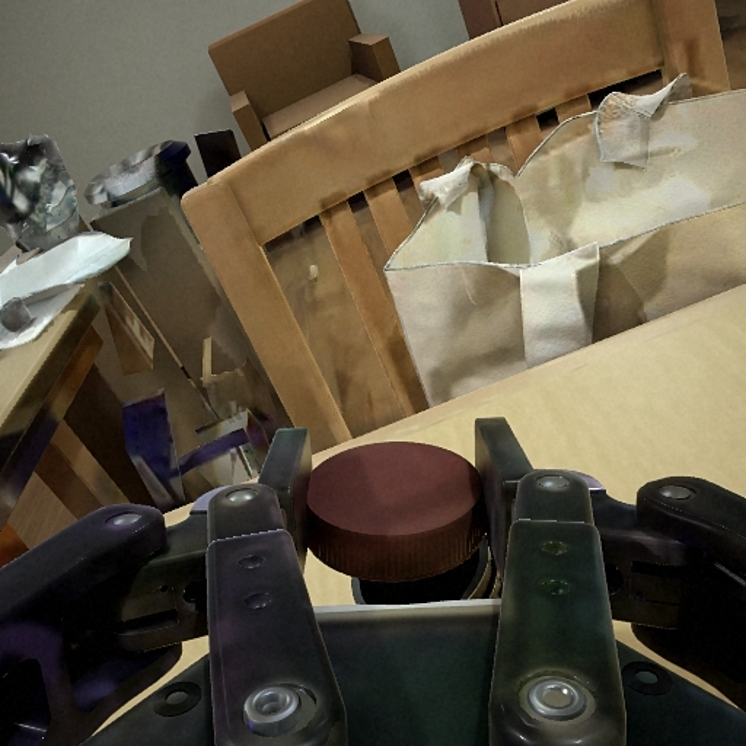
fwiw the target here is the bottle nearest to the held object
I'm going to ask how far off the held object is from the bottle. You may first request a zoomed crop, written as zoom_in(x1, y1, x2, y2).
zoom_in(310, 410, 580, 680)
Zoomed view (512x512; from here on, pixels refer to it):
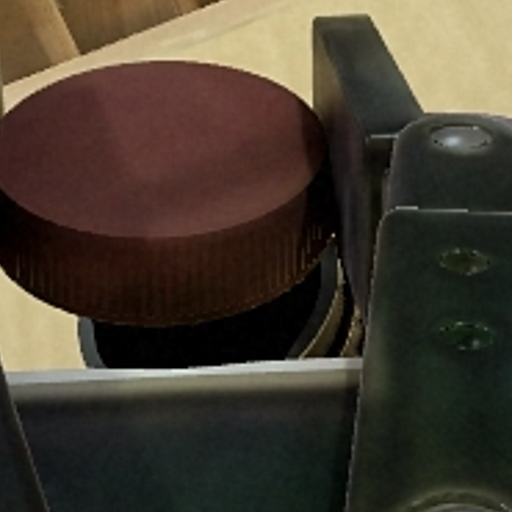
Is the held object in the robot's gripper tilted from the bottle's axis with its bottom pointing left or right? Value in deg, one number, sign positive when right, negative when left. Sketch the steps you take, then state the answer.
Bottom at [159, 214]
10 mm back along its center line: [156, 142]
If it were straight, that would be at [128, 157]
The difference has a component of 31.2 px right
At about 8.54 px/mm, that's 31.2 / 8.54 = 3.7 mm
Its back end leans asin(3.7 / 10) = 22° that way, so its bottom points left
=> -22
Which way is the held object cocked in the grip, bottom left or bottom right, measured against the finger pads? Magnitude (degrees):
0 degrees
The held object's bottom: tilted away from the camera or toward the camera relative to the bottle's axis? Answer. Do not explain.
toward
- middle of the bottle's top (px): [203, 289]
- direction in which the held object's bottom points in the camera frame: [0.05, 0.93, 0.37]
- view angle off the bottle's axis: 45 degrees
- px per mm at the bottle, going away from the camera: 5.8
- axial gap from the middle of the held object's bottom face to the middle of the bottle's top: 14.5 mm
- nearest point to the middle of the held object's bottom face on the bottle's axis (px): [162, 213]
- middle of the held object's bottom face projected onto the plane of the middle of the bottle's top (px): [201, 290]
